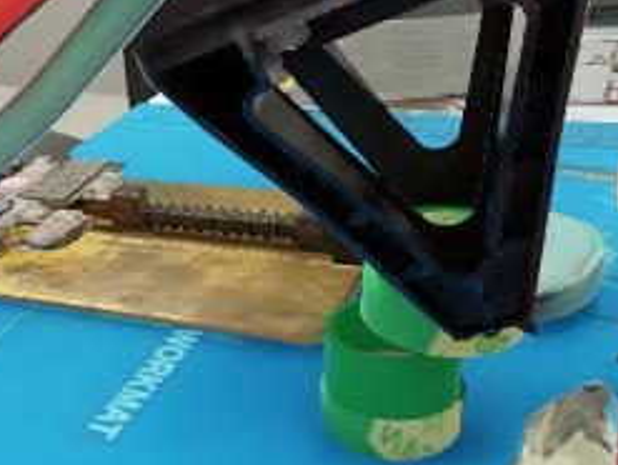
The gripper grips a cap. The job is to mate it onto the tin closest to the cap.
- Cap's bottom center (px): (441, 314)
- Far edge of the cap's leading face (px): (441, 277)
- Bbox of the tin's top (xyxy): [323, 293, 464, 361]
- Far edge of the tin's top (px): (395, 293)
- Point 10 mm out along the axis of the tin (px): (393, 281)
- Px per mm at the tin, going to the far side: 2.5
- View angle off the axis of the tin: 60°
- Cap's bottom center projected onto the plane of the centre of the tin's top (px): (440, 329)

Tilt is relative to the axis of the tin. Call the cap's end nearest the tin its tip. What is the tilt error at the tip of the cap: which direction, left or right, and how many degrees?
Left, 4°

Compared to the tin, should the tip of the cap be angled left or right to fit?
Right.

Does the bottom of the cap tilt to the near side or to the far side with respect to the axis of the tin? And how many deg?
1° to the far side
